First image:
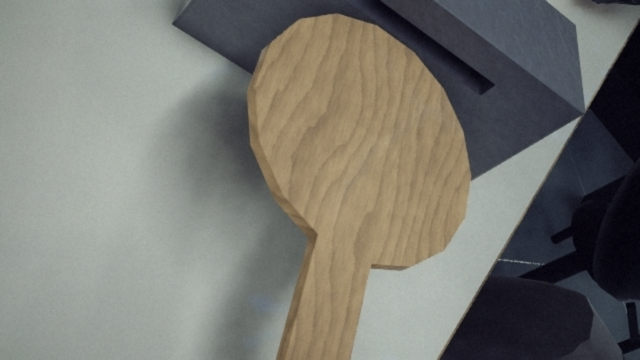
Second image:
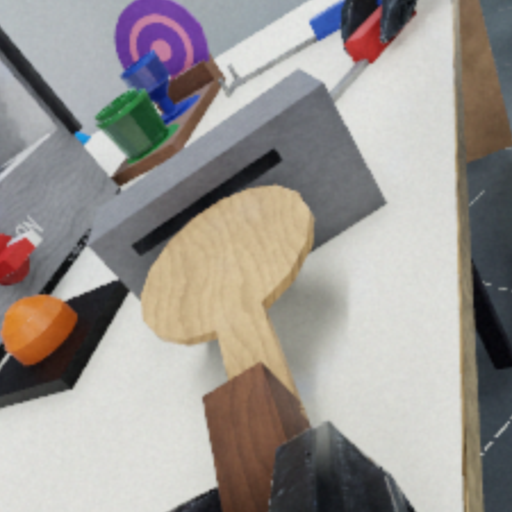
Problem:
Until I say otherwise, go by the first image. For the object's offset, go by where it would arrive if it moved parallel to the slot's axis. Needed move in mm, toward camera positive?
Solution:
2 mm
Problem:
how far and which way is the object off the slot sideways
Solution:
2 mm left
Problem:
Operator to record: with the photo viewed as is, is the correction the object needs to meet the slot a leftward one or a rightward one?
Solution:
Rightward
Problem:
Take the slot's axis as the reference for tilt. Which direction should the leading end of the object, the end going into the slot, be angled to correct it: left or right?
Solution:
left
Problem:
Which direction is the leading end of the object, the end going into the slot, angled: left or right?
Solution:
right
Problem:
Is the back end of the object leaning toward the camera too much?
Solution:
No
